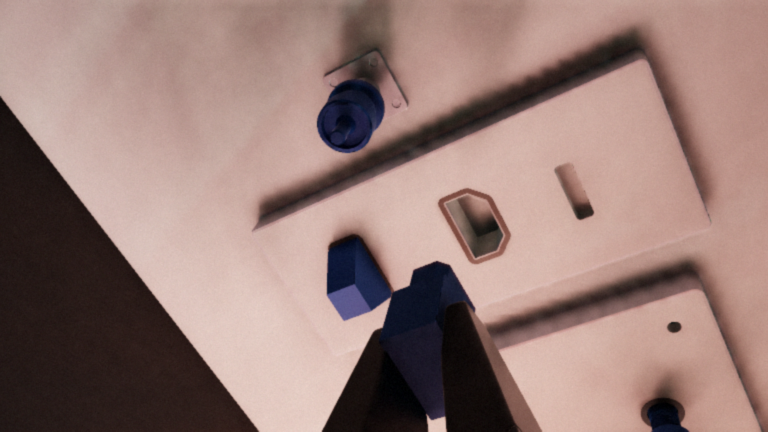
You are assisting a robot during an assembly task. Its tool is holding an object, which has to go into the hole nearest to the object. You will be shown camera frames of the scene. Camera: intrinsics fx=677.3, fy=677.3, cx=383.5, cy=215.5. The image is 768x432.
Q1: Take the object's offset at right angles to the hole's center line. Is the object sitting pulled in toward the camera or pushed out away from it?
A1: Pulled in toward the camera, 3 mm.
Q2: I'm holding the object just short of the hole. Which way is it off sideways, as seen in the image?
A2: Left.
